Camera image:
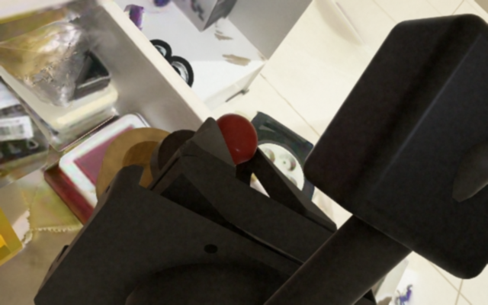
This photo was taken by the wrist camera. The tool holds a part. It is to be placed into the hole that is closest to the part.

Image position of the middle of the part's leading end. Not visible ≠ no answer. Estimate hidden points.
(181, 167)

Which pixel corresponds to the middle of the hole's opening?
(154, 168)

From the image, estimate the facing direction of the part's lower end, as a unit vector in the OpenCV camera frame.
[-0.58, 0.28, 0.77]

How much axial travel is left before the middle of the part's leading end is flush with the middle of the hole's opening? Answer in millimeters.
40 mm

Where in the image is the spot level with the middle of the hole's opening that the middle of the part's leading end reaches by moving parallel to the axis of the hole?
(164, 192)

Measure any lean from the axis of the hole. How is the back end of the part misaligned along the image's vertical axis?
Tilted down

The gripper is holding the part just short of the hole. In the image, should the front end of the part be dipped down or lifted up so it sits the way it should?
down

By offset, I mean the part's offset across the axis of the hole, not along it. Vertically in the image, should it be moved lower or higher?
Higher

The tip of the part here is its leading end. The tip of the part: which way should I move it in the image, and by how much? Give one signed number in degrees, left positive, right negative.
-10°

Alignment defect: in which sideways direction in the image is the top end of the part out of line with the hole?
Right
